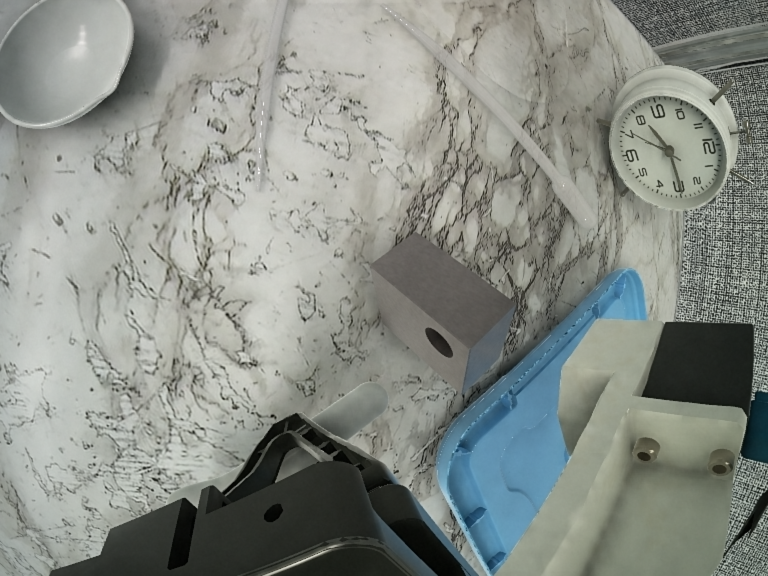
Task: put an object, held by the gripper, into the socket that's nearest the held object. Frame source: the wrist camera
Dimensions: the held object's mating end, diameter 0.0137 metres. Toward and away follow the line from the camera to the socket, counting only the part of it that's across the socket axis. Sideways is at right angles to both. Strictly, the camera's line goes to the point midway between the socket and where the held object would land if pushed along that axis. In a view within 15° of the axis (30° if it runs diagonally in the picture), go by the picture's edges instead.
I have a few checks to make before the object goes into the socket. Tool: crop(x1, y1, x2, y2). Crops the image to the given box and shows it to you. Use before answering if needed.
crop(250, 320, 450, 520)
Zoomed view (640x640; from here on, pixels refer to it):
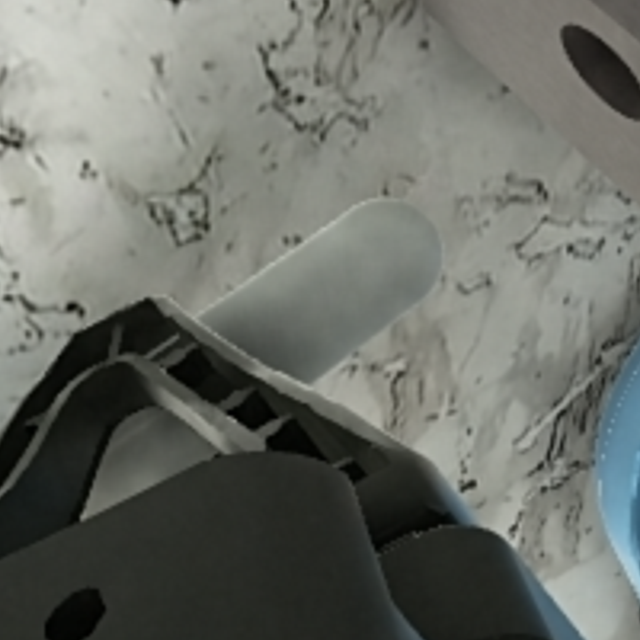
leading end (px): [431, 221]
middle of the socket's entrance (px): [604, 73]
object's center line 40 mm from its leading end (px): [152, 421]
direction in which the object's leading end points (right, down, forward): [0.79, -0.53, 0.31]
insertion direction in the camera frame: [0.75, -0.58, 0.33]
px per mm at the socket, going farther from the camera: 2.9
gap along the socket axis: 27 mm
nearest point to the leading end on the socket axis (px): [438, 218]
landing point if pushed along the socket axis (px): [593, 80]

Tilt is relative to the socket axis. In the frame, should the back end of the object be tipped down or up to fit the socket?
down

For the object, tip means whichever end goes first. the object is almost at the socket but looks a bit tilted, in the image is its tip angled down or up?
its tip is angled down.

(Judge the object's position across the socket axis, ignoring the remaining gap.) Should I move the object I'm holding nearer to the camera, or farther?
I should move it nearer.

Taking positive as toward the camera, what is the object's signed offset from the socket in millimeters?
-5 mm
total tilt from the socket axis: 4°
